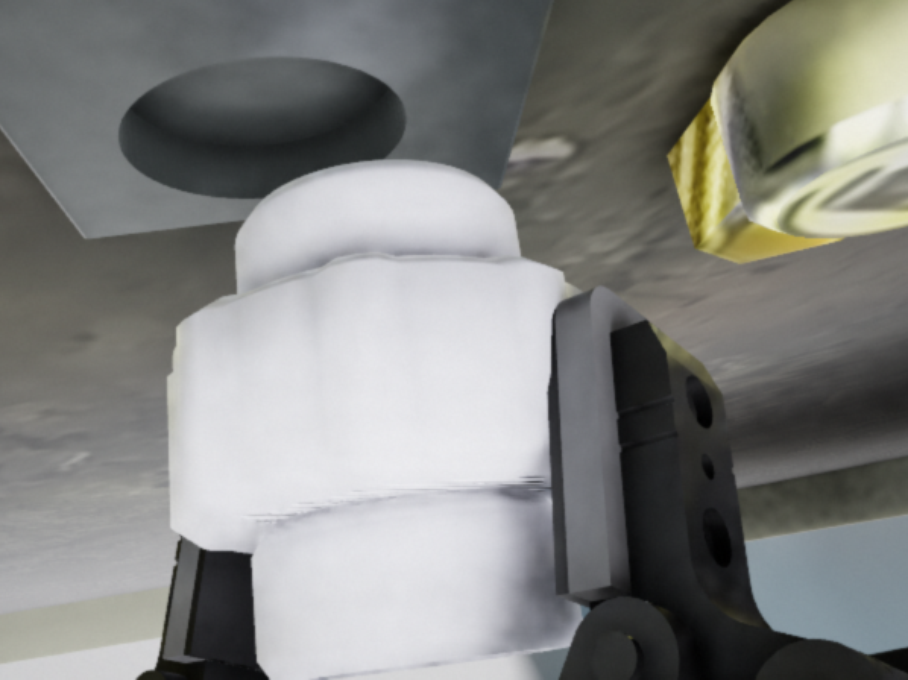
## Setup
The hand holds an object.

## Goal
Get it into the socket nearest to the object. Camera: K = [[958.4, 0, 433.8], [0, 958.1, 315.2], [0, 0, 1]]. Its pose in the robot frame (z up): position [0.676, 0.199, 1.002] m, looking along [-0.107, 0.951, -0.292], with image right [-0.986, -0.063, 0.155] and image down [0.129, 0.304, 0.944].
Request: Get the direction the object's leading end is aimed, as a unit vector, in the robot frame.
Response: [-0.04, 0.06, -1.00]

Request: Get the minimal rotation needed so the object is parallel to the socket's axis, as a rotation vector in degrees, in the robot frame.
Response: [-4, -2, 0]

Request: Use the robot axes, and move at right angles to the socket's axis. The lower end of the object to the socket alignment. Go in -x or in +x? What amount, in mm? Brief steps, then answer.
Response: Move right ≈ -15.0 mm, along [-1.00, -0.01, 0.00]
Move away from the camera ≈ -0.5 mm, along [-0.01, 1.00, 0.00]
x: -15.0 × -1.0 + -0.5 × -0.01 = 15.0 mm
Final answer: 15.0 mm +x

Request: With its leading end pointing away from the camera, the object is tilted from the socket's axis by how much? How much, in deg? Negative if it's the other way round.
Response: 4

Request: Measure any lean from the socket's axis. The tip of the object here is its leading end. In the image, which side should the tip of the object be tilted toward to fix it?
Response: Left

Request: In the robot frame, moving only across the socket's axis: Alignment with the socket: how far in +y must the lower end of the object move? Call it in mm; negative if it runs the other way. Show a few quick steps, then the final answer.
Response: Move right ≈ -15.0 mm, along [-1.00, -0.01, 0.00]
Move away from the camera ≈ -0.5 mm, along [-0.01, 1.00, 0.00]
y: -15.0 × -0.01 + -0.5 × 1.0 = -0.4 mm
Final answer: -0.4

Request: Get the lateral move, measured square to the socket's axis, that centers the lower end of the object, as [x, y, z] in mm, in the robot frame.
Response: [15.0, -0.3, 0.0]
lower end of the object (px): [374, 224]
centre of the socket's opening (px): [266, 137]
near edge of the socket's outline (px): [248, 58]
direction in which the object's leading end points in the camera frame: [-0.12, -0.93, 0.35]
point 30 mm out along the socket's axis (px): [287, 315]
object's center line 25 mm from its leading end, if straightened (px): [398, 379]
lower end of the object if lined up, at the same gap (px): [278, 235]
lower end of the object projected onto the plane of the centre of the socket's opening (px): [360, 128]
